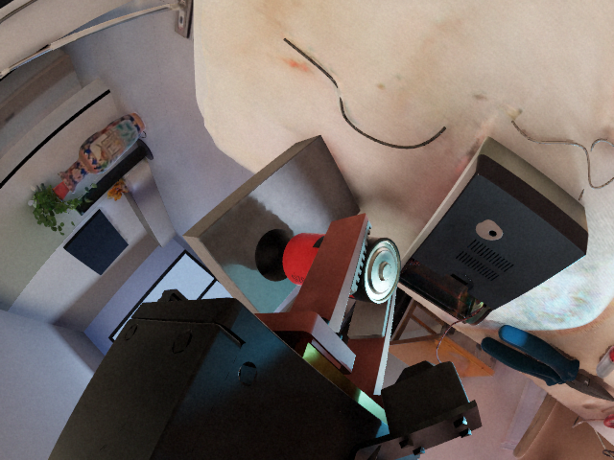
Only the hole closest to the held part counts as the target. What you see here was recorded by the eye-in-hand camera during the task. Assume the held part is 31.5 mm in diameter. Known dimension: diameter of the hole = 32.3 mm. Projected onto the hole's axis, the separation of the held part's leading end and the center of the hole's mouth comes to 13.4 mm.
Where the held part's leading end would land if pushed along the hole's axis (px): [289, 257]
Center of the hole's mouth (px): [277, 255]
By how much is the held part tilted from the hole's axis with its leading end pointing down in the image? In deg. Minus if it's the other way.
-1
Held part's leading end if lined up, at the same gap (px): [291, 257]
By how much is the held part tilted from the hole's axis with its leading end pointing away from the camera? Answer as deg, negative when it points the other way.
-1
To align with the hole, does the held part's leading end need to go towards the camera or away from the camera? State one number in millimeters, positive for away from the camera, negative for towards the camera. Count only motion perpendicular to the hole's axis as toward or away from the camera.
-9.3
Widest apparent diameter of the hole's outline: 53 px
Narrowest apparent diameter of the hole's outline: 43 px
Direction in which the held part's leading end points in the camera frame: [-0.66, -0.03, 0.75]
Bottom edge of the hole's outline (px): [274, 281]
